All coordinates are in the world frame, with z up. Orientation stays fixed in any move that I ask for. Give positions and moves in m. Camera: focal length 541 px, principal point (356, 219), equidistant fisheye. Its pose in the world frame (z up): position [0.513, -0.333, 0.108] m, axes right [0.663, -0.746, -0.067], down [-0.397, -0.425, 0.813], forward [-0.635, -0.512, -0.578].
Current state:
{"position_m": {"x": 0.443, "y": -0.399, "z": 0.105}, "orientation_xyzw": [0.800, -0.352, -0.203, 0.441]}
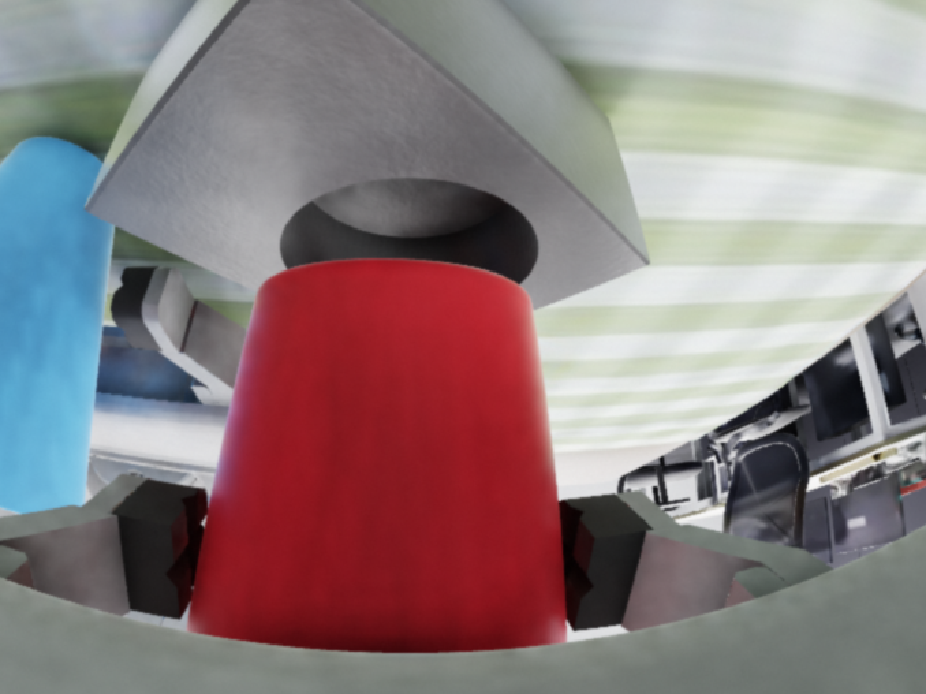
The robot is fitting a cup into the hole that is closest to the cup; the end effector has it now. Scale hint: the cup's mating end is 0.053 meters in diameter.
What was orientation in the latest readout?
[0.800, -0.352, -0.203, 0.441]
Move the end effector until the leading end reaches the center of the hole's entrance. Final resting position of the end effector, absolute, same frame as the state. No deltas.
{"x": 0.436, "y": -0.410, "z": 0.090}
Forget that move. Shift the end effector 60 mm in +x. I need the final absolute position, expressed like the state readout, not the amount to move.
{"x": 0.503, "y": -0.399, "z": 0.105}
